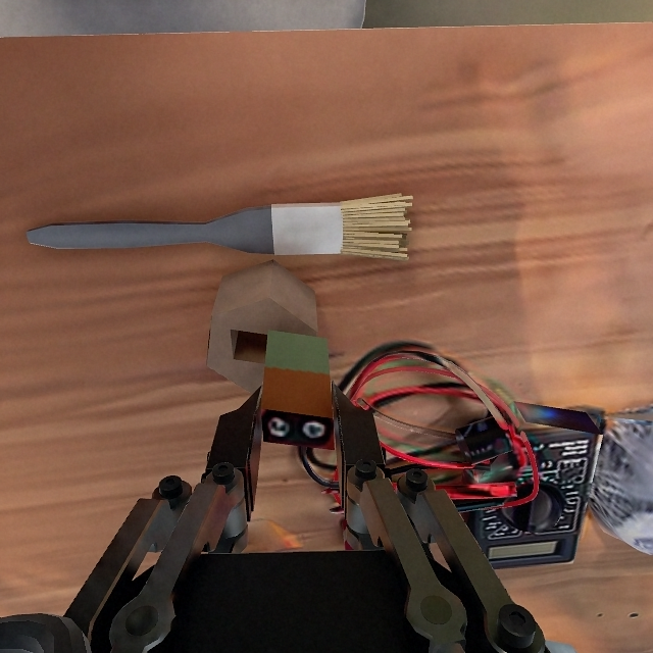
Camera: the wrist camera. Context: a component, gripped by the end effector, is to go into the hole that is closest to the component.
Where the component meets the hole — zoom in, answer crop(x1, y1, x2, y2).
crop(220, 270, 470, 520)
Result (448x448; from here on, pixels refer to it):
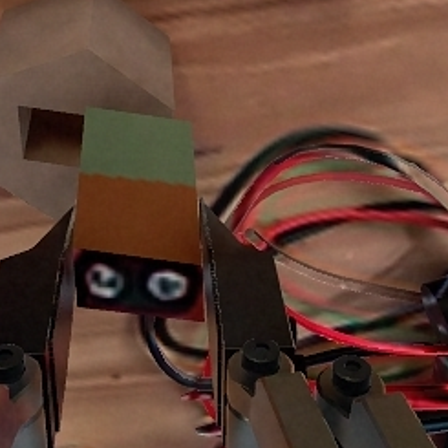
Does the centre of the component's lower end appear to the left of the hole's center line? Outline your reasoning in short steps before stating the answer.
Leading end at (141, 141), hole at (72, 141)
Gap along the axis ≈ 12.8 mm
Pushed straight in, it lands at (141, 113)
Its miss has a component of 66.8 px to the right
Scale that way ≈ 3.91 px/mm
Offset = 66.8 / 3.91 = 17.1 mm
So: no
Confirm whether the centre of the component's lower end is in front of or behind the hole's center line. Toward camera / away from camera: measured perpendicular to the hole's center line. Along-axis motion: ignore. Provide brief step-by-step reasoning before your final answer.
Leading end at (141, 141), hole at (72, 141)
Gap along the axis ≈ 12.8 mm
Pushed straight in, it lands at (141, 113)
Its miss has a component of 30.6 px toward the viewer
Scale that way ≈ 3.27 px/mm
Offset = 30.6 / 3.27 = 9.4 mm
So: in front
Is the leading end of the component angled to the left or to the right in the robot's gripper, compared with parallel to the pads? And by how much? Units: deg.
0°
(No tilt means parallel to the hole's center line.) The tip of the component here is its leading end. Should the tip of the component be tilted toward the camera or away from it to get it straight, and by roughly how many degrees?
Away from the camera, 4°
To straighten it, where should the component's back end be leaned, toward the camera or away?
It should be leaned toward the camera.
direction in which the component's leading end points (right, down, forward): [-0.04, -0.57, 0.82]
